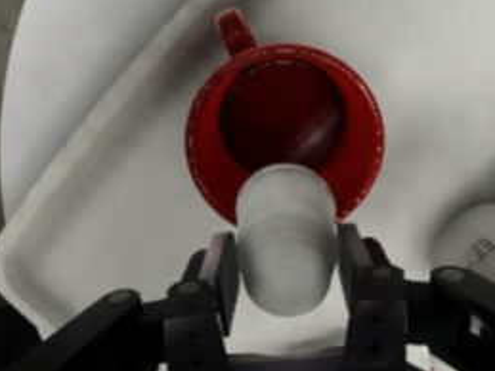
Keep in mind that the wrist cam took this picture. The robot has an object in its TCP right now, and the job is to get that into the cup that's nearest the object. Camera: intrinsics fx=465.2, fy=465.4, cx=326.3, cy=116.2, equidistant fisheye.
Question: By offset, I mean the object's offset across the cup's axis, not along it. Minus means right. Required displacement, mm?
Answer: -1.3 mm

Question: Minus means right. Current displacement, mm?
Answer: 1.3 mm

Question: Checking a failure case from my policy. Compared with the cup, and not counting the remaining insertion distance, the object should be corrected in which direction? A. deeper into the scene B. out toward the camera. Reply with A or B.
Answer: B
